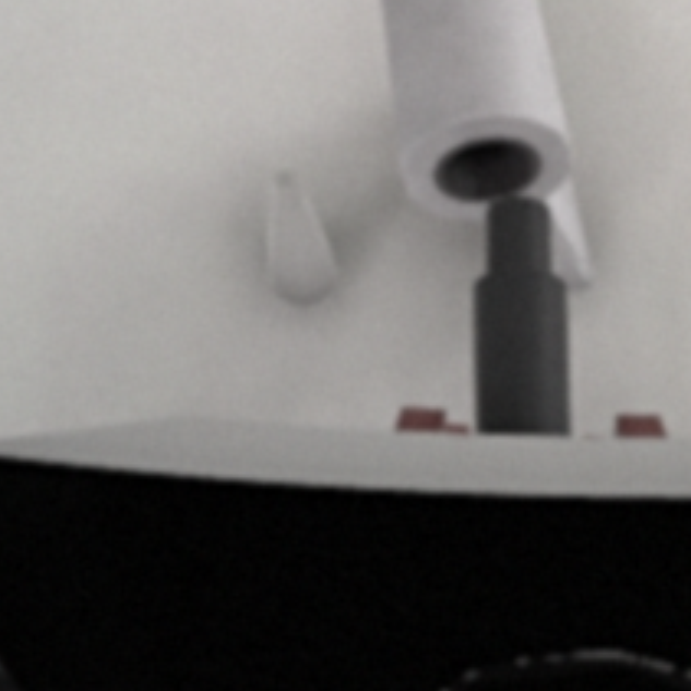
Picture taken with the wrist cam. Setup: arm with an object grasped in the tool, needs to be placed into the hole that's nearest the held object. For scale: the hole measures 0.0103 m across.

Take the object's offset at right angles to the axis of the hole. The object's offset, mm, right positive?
2.3 mm
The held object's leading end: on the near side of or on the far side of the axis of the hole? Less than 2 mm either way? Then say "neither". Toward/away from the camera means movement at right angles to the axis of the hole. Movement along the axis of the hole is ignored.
near side
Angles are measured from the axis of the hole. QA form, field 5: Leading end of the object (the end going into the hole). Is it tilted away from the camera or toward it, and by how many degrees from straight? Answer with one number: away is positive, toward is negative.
-4.1°
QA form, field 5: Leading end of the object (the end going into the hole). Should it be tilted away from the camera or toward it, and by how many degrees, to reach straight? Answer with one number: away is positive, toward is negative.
4.1°
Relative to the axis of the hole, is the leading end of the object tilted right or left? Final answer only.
right
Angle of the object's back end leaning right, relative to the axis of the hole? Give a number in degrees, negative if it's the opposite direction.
-9.1
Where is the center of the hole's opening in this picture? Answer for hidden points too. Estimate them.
(488, 171)
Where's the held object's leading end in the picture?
(518, 213)
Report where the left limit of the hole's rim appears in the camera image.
(441, 179)
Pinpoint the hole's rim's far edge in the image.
(493, 198)
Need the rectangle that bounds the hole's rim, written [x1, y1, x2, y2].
[441, 141, 534, 199]
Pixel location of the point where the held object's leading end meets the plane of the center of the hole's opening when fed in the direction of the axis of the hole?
(502, 137)
